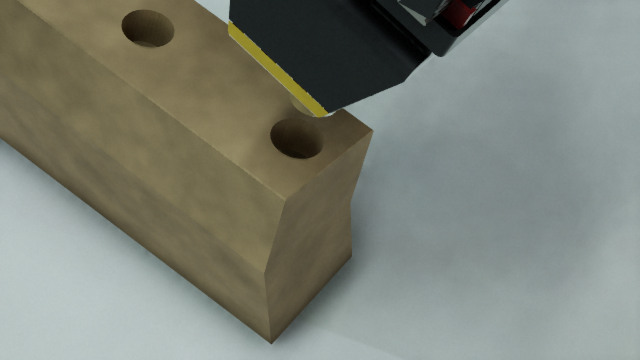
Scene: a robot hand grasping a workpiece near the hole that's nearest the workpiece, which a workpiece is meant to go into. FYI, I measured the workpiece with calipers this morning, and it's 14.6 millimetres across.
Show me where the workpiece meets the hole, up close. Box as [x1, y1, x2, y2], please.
[240, 40, 390, 190]
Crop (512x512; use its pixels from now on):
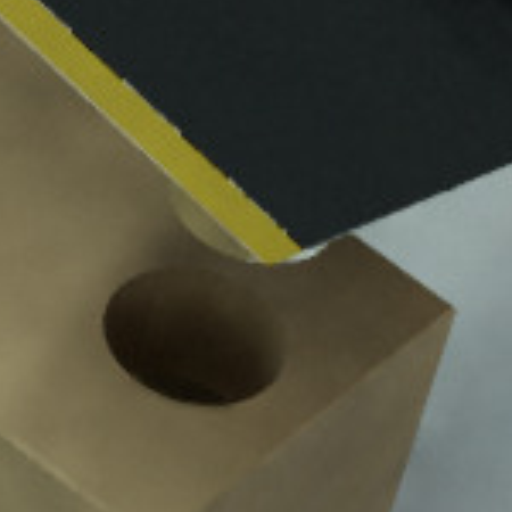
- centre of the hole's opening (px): (195, 335)
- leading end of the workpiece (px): (254, 203)
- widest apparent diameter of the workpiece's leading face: 179 px
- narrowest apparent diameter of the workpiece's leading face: 123 px
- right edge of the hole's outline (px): (285, 362)
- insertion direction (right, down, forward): [-0.20, 0.66, 0.72]
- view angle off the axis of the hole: 44.7°
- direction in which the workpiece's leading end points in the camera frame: [-0.21, 0.67, 0.71]
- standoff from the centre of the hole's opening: 9.0 mm
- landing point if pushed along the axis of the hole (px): (232, 278)
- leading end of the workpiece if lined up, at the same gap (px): (217, 260)

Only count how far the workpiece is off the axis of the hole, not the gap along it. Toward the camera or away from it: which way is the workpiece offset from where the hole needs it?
Away

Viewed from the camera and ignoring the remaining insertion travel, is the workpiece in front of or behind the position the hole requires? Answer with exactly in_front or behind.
behind

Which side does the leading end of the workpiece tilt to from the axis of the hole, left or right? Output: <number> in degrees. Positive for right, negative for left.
-0.3

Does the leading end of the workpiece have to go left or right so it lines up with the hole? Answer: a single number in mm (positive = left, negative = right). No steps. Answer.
1.6
